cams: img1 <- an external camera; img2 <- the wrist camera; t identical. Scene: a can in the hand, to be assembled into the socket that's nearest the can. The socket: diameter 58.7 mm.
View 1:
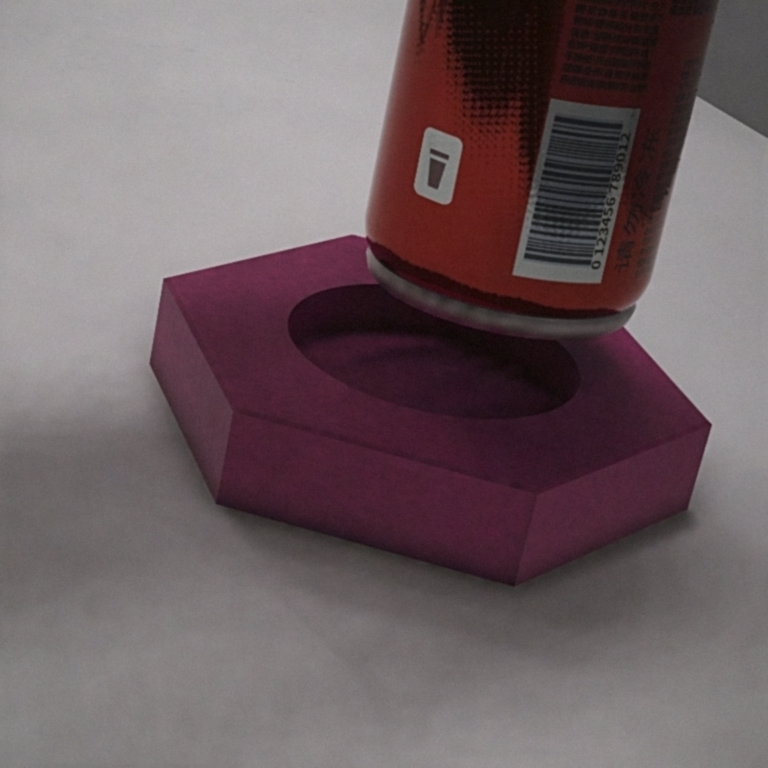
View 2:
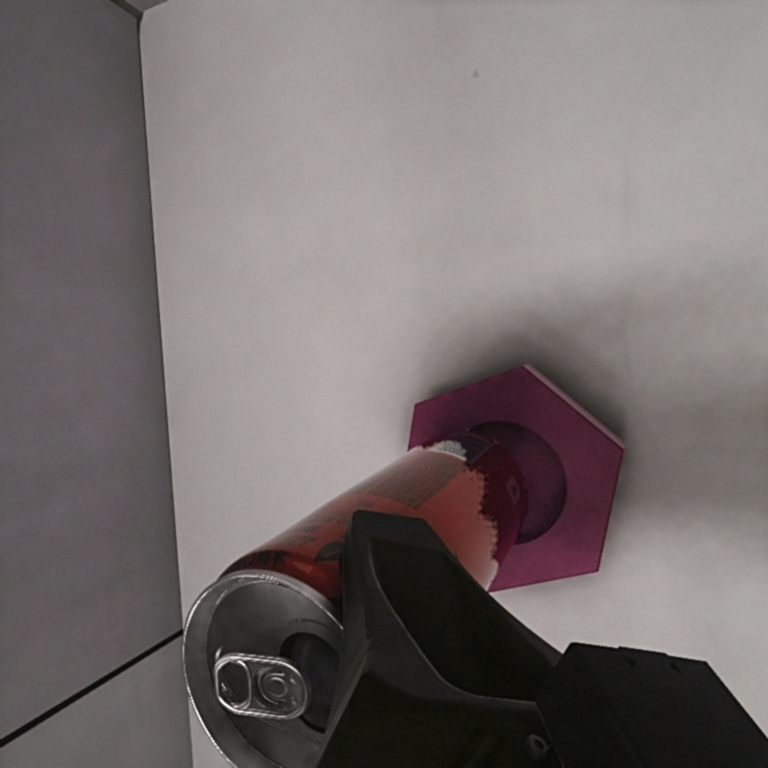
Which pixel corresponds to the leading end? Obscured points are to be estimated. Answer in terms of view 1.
(498, 291)
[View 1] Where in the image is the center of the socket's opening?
(434, 347)
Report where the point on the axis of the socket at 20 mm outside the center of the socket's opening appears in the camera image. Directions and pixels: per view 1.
(455, 254)
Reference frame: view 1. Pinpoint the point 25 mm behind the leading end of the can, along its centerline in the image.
(524, 170)
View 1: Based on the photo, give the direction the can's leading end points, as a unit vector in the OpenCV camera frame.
[-0.18, 0.92, 0.35]
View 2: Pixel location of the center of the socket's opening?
(501, 483)
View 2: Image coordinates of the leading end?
(469, 487)
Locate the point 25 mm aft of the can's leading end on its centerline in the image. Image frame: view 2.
(451, 505)
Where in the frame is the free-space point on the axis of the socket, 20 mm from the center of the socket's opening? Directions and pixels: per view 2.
(491, 493)
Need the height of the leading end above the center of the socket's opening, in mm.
11.8
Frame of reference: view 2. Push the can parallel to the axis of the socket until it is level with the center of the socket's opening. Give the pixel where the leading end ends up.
(475, 481)
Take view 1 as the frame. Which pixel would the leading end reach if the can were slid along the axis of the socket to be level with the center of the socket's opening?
(485, 344)
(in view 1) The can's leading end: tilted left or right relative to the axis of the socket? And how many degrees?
1° right
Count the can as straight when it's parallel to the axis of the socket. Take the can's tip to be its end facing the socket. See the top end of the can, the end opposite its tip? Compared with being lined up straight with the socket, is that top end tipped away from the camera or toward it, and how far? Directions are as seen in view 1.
Away from the camera, 4 degrees.
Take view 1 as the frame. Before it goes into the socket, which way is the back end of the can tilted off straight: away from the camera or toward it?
The back end is tilted 4° away from the camera.
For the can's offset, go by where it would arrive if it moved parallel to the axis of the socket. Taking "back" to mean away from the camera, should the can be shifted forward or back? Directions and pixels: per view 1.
forward
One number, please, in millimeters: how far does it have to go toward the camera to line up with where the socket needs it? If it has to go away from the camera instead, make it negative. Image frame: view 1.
+7.2 mm
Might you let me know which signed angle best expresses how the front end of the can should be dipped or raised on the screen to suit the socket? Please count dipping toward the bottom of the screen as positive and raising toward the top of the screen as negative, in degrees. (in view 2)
+4°
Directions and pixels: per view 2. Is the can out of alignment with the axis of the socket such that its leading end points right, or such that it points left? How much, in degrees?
2° right
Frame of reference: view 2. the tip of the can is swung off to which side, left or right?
right
